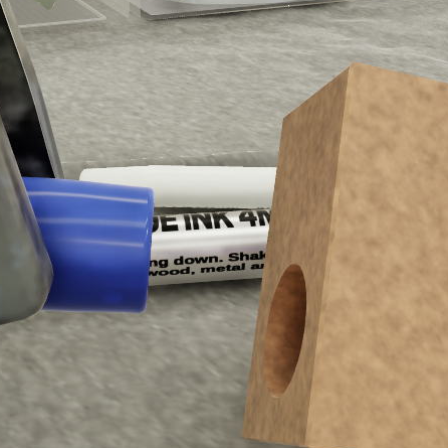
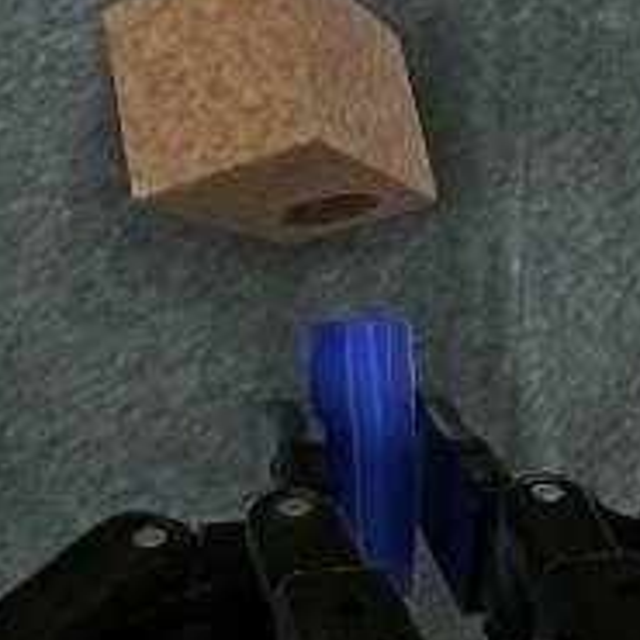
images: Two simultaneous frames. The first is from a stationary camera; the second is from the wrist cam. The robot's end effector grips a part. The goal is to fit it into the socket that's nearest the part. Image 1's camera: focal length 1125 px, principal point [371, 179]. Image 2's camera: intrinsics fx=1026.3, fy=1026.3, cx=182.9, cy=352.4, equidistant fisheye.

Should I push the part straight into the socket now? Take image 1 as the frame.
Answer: Not yet. Tilt the part's back end 5.5 degrees up in the image and 9.5 degrees towards the camera, pivoting on its leading end. Move the part 8.1 mm down in the image and 3.8 mm away from the camera. Then slide it straight in.
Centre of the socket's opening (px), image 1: [284, 330]
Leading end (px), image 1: [150, 250]
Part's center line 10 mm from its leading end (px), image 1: [75, 245]
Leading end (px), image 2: [357, 320]
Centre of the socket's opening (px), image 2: [326, 211]
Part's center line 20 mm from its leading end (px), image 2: [363, 440]
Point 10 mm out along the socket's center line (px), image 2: [337, 264]
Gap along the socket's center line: 21.6 mm
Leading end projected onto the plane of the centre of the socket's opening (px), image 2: [333, 196]
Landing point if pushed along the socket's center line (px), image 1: [300, 275]
